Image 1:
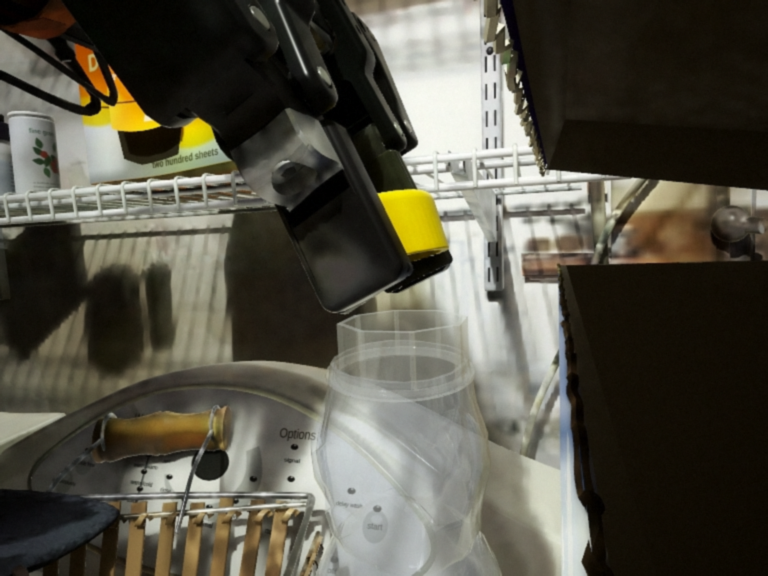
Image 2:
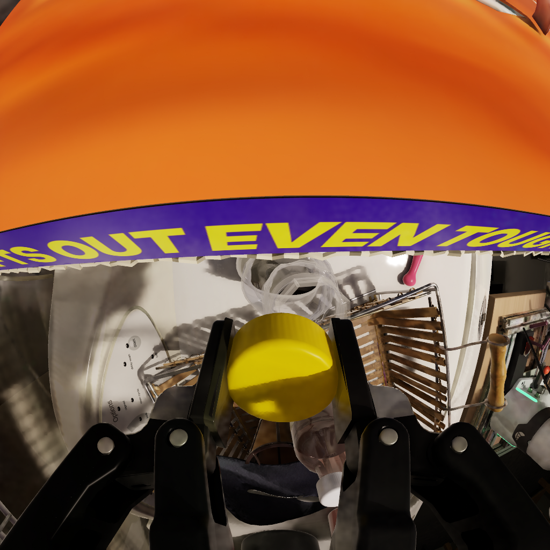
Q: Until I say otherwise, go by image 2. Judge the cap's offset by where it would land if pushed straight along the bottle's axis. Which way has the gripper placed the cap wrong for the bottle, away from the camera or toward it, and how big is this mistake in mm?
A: Away from the camera, 5.3 mm.

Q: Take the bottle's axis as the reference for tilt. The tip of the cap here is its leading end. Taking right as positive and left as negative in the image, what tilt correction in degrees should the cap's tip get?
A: -7°

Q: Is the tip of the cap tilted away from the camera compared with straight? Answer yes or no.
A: no

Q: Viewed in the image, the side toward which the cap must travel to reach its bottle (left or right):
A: Right
